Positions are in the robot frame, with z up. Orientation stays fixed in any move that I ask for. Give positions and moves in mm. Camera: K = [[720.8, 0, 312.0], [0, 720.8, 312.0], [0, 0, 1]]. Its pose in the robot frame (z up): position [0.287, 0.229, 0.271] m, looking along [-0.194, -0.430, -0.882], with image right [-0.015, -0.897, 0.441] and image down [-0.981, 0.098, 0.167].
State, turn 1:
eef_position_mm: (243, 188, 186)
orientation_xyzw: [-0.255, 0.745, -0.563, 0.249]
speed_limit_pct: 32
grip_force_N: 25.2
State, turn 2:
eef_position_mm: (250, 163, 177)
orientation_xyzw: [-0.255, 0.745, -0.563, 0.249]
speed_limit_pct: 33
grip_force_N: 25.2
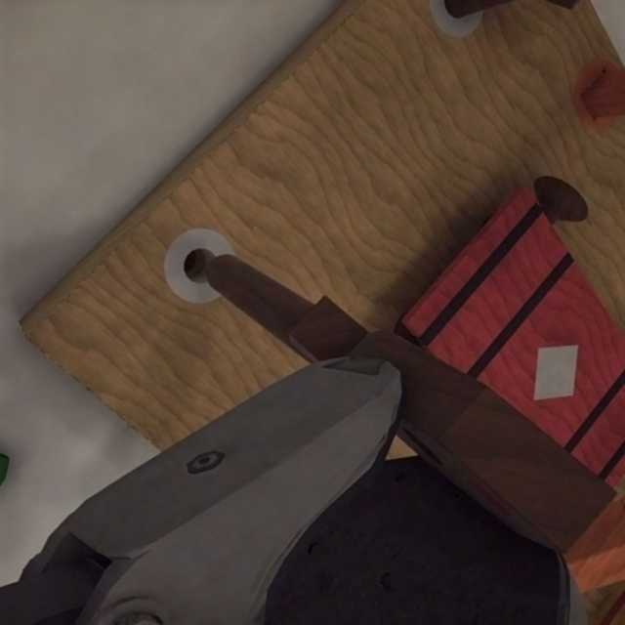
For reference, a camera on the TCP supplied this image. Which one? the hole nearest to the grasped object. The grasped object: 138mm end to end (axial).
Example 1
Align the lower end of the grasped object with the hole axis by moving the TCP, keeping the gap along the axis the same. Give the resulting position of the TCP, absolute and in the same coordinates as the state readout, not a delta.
(248, 160, 177)
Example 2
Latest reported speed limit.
33%
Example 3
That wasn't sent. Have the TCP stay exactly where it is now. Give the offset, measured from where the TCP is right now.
(0, 0, 0)
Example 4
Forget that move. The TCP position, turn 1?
(243, 188, 186)
